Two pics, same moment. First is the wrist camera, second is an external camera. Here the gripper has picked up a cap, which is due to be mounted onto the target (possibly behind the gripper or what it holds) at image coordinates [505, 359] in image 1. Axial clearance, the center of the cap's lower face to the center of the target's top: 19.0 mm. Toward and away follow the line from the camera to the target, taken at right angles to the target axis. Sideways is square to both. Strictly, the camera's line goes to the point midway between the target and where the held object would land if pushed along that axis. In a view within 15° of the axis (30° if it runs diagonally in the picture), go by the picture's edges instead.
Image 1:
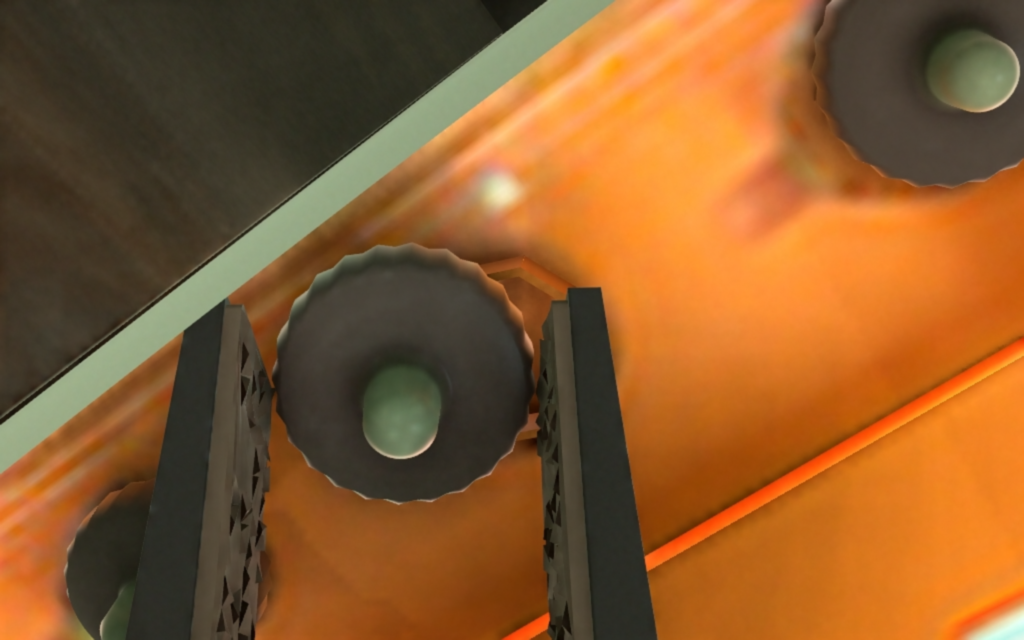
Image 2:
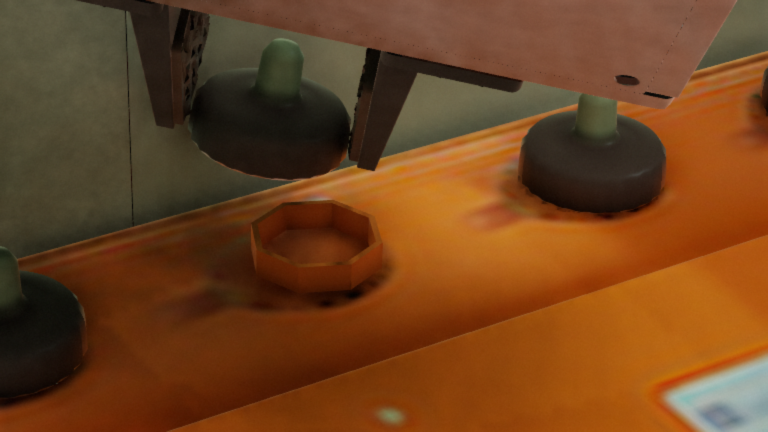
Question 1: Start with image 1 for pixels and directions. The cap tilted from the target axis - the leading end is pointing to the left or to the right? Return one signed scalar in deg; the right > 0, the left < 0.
-8
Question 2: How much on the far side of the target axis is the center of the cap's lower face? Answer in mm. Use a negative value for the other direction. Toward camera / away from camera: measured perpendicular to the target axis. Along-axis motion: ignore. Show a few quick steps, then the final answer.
Image 1: leading end at (406, 364), target at (505, 359)
Image 2: leading end at (266, 142), target at (316, 232)
Let g be the gap along the axis, d the offset away from image 1's camera, and s the offset to the right in image 1
s ≈ -13.4 mm
In image 1 it looks 4.8 mm out along the axis: 0.38 g + 0.92 d + 0.09 s = 4.8
In image 2 it looks 20.0 mm out along the axis: 0.86 g - 0.46 d - 0.24 s = 20.0
Solving: g = 18.8 mm, d = -1.3 mm
So: -1.3
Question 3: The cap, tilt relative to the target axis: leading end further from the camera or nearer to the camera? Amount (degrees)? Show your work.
If it were straight, the cap would be seen about 24° from end-on
It's seen about 19° from end-on
Its back end leans 24 - 19 = 5° nearer to the camera, so its leading end points further from the camera
So: further, 5°
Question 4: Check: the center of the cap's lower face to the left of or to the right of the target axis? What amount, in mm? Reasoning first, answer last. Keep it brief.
Leading end at (406, 364), target at (505, 359)
Gap along the axis ≈ 19.0 mm
Pushed straight on, it lands at (429, 320)
Its miss has a component of 84.9 px to the left
Scale that way ≈ 6.35 px/mm
Offset = 84.9 / 6.35 = 13.4 mm
So: left, 13.4 mm
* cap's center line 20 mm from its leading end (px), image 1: (401, 418)
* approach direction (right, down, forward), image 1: [0.10, -0.33, 0.94]
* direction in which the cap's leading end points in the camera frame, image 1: [-0.06, -0.29, 0.95]
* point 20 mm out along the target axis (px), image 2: (317, 155)
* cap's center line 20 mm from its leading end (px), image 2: (281, 62)
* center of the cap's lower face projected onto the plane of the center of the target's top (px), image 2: (266, 215)
